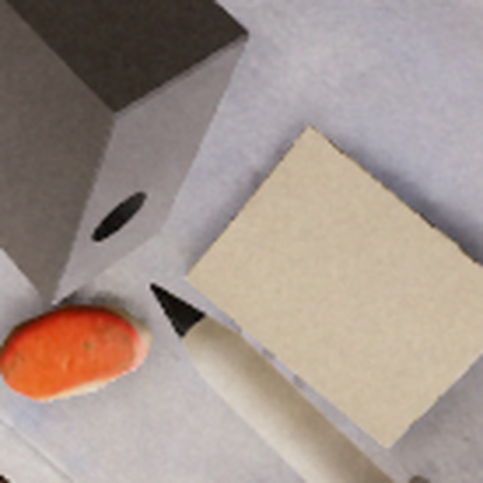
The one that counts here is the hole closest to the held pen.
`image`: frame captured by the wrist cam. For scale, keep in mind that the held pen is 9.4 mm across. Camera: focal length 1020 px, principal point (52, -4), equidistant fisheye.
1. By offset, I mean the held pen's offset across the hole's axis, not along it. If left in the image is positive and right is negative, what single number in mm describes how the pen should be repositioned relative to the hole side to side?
-3.9 mm

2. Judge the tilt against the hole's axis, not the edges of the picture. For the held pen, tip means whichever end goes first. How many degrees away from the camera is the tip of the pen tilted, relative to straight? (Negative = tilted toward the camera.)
8°
